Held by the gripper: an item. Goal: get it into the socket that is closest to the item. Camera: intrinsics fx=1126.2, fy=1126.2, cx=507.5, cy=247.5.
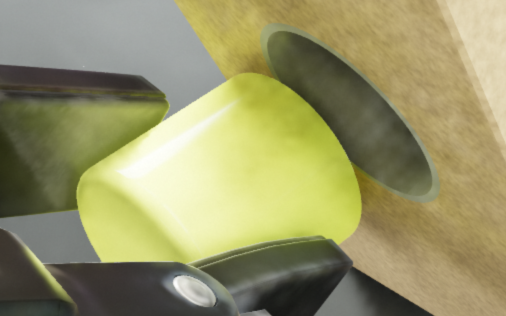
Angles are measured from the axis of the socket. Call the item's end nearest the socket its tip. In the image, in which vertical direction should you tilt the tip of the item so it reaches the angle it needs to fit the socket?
Up

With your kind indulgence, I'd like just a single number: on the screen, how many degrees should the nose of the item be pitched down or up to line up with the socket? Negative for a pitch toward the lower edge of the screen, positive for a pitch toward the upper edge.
+8°

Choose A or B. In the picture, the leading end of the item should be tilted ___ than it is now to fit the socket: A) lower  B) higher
B

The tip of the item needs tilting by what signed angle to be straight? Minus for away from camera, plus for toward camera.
+15°

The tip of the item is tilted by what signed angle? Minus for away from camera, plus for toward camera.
-15°

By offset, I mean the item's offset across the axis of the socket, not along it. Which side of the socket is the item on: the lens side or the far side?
the far side

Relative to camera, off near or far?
Far
